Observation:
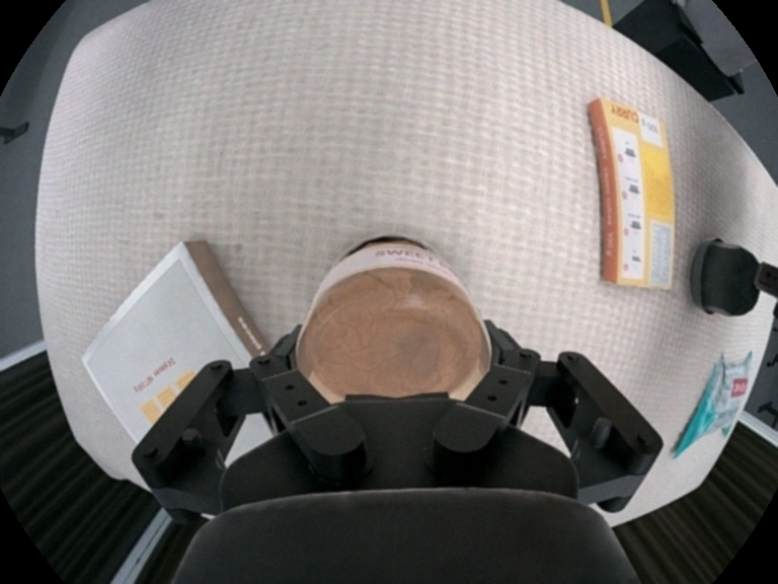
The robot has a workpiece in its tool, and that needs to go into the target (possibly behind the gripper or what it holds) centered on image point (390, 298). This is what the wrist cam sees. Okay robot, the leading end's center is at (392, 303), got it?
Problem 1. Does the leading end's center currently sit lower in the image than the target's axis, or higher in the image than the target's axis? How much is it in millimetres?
Higher, 0.4 mm

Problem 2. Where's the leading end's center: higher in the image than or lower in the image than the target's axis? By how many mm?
Higher, 0.4 mm

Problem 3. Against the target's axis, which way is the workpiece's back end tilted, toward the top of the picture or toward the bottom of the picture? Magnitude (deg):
Down, 16.4°

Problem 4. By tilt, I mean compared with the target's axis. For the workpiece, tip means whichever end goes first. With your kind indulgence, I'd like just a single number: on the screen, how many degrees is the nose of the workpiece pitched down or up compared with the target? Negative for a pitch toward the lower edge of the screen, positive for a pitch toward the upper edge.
+16.4°
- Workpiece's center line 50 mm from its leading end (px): (393, 359)
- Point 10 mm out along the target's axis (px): (390, 302)
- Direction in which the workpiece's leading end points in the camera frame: [0.00, -0.46, 0.89]
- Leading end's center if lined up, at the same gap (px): (390, 304)
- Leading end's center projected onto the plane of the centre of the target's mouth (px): (392, 298)
